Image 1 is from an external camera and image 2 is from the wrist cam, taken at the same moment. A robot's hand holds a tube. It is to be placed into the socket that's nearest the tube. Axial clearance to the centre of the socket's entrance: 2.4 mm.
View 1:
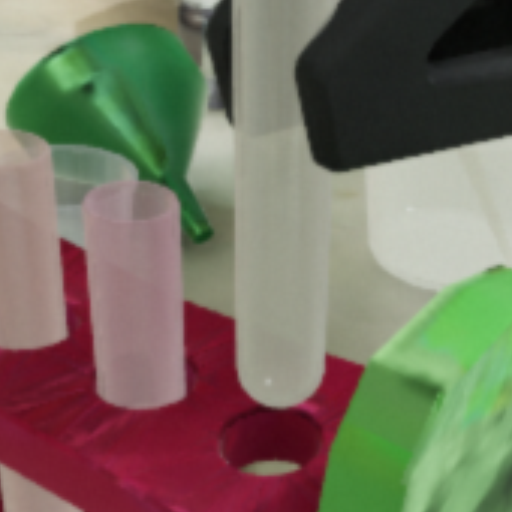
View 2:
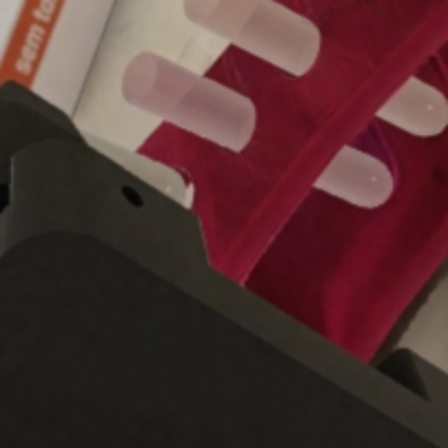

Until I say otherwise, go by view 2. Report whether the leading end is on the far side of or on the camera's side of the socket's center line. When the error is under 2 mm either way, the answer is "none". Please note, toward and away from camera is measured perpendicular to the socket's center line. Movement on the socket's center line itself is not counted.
Camera's side

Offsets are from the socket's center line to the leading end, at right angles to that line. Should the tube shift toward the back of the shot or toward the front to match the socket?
Toward the back
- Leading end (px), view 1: (280, 398)
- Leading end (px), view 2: (178, 201)
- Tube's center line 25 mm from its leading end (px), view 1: (283, 236)
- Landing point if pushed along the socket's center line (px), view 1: (280, 412)
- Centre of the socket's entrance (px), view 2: (169, 196)
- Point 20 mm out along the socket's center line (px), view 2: (100, 168)
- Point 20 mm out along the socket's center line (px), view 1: (274, 311)
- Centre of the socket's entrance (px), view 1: (271, 439)
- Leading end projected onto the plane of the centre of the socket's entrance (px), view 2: (186, 204)

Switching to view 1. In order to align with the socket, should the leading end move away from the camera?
No

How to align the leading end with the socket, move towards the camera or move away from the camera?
Towards
